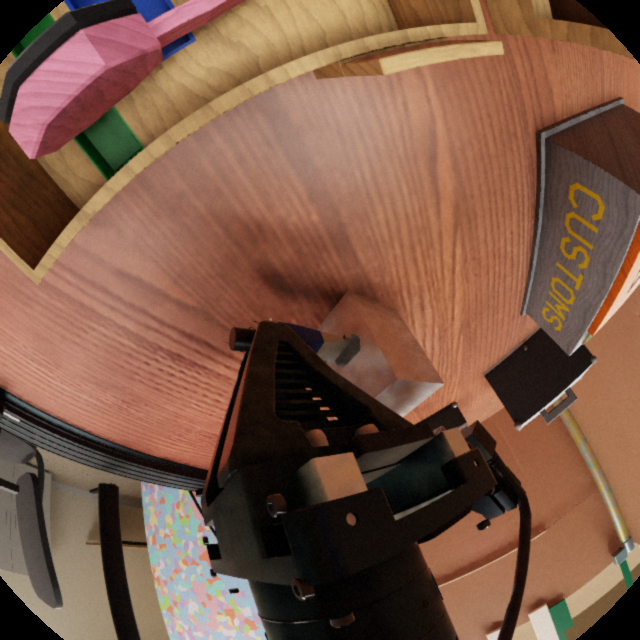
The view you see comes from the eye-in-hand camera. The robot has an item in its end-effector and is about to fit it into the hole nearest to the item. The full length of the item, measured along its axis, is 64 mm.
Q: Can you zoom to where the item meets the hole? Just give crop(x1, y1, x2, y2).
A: crop(170, 200, 390, 420)
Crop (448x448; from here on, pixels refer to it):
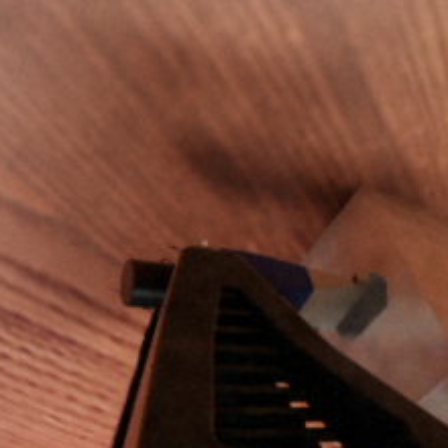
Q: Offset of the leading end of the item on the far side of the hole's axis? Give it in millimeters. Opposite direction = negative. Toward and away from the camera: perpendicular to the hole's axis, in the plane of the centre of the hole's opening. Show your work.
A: Leading end at (350, 304), hole at (360, 307)
Gap along the axis ≈ 4.3 mm
Pushed straight in, it lands at (361, 306)
Its miss has a component of 0.6 px to the near side
Scale that way ≈ 2.36 px/mm
Offset = 0.6 / 2.36 = 0.3 mm
Answer: -0.3
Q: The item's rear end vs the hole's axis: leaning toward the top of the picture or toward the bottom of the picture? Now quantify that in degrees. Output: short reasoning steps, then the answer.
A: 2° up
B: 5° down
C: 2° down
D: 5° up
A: Leading end at (350, 304)
50 mm back along its center line: (183, 288)
If it were straight, that would be at (190, 271)
The difference has a component of 18.6 px toward the bottom of the picture
At about 4.28 px/mm, that's 18.6 / 4.28 = 4.3 mm
Its rear end leans asin(4.3 / 50) = 5° that way, so its leading end points toward the top of the picture
Answer: B
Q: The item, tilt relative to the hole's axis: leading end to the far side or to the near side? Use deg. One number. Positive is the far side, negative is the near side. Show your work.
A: Leading end at (350, 304)
50 mm back along its center line: (183, 288)
If it were straight, that would be at (190, 271)
The difference has a component of 4.5 px to the far side
At about 1.79 px/mm, that's 4.5 / 1.79 = 2.5 mm
Its rear end leans asin(2.5 / 50) = 3° that way, so its leading end points to the near side
Answer: -3
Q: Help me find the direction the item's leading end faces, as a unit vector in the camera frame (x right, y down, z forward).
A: [0.83, 0.13, 0.55]
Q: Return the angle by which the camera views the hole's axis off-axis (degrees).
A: 48°
